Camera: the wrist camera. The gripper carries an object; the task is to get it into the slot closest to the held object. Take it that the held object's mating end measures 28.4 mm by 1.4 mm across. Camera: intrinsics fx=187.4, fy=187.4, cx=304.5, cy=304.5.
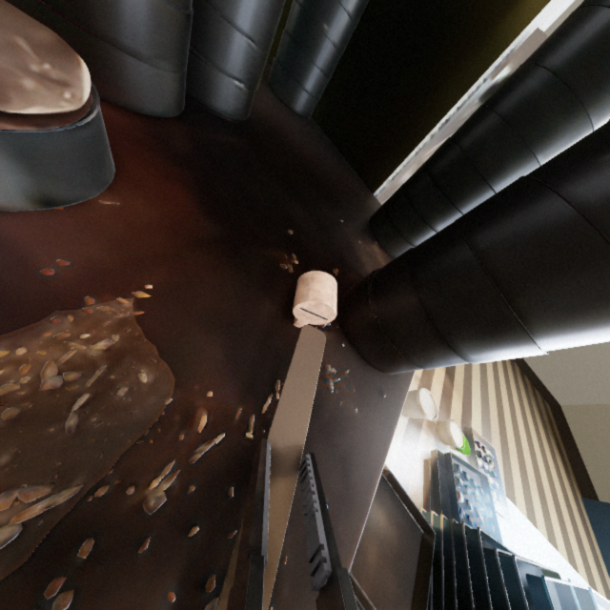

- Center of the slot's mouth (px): (314, 314)
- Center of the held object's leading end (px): (315, 328)
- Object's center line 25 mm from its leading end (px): (309, 351)
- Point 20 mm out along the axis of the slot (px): (312, 331)
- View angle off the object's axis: 63 deg
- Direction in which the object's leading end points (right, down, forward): [0.25, -0.80, 0.54]
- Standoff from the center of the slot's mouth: 14.7 mm
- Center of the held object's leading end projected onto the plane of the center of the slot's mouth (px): (316, 315)
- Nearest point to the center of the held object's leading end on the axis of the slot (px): (313, 326)
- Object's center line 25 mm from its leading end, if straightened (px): (313, 351)
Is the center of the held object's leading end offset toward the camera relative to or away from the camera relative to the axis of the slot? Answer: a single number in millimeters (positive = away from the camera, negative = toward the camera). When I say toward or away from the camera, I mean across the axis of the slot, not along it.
2.7
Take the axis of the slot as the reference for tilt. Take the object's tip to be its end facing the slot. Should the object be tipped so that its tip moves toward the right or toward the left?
Its tip should move toward the left.
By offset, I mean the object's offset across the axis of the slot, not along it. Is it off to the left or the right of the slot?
right
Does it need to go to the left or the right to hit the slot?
left
